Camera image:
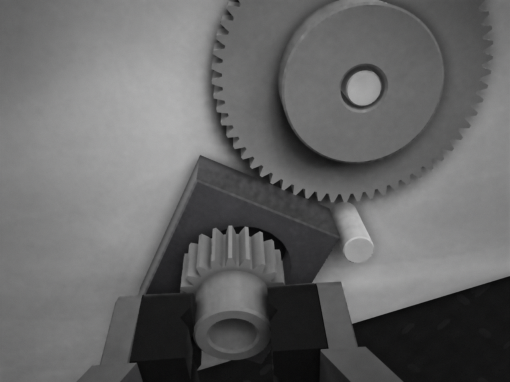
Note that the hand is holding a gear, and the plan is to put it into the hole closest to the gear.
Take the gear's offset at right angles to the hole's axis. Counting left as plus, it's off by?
2.4 mm
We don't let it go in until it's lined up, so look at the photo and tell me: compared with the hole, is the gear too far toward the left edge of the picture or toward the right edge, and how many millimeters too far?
Toward the left edge, 2.4 mm
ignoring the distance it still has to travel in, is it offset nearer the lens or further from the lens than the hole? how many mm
nearer the lens, 7.2 mm
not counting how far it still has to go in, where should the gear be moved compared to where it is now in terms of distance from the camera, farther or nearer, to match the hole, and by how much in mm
farther, 7.2 mm
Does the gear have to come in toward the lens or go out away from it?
out
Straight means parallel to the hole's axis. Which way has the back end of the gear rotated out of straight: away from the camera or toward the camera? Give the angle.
Away from the camera, 9°
